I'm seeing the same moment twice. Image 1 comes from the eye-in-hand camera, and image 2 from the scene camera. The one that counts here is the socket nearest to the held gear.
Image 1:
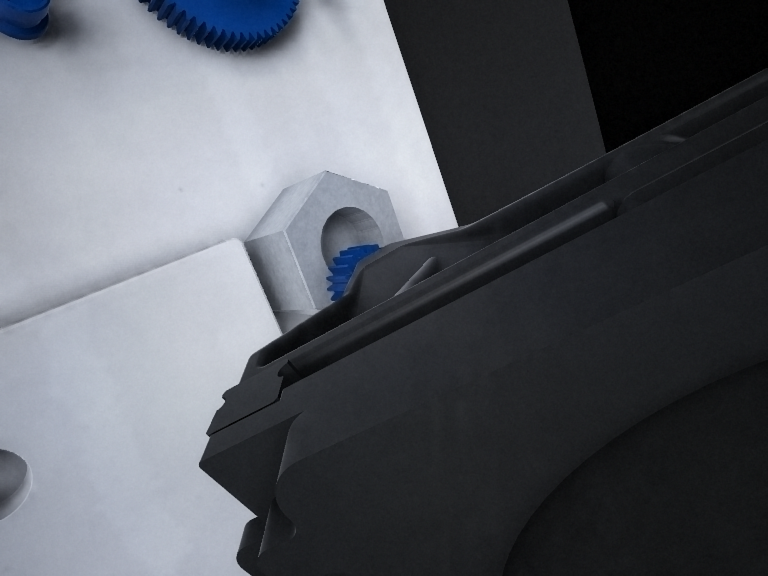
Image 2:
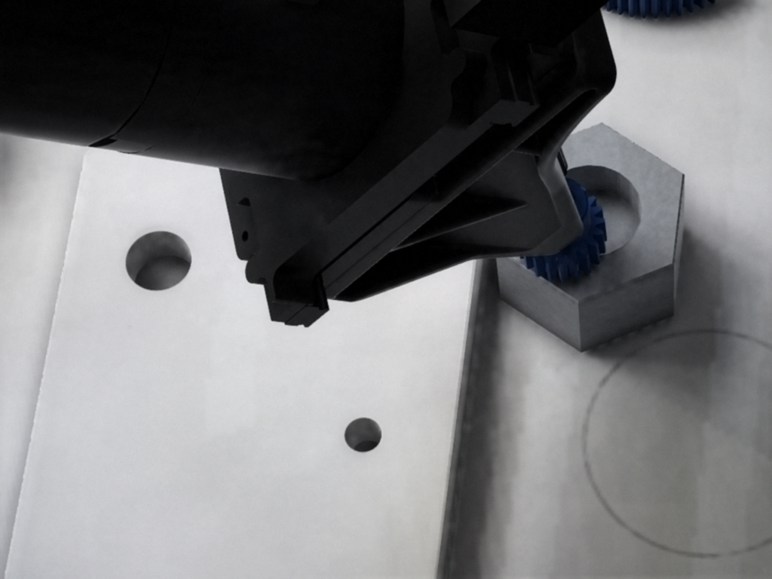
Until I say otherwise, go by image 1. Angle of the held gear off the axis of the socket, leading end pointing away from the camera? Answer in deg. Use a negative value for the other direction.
1
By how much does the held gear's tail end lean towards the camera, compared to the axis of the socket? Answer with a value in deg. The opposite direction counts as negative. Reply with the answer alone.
1
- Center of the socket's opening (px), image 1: (354, 245)
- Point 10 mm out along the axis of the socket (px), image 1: (372, 241)
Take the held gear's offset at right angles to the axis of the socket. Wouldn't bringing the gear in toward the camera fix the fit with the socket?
No
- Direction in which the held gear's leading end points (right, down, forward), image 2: [0.11, 0.42, 0.90]
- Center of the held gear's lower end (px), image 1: (355, 281)
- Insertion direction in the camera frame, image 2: [0.08, 0.44, 0.89]
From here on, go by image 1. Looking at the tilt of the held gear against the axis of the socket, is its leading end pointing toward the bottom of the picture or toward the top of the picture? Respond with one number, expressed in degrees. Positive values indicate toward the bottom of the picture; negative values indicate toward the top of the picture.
-2
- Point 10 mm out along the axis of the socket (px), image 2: (589, 191)
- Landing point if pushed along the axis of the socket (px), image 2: (562, 245)
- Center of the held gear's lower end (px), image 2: (562, 242)
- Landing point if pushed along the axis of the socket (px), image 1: (352, 281)
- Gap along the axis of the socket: 1.9 mm
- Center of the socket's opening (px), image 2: (590, 210)
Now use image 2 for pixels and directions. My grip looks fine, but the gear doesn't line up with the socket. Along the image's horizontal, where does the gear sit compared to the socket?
To the left of it.
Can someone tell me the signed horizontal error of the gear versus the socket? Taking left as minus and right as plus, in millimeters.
-7.4 mm
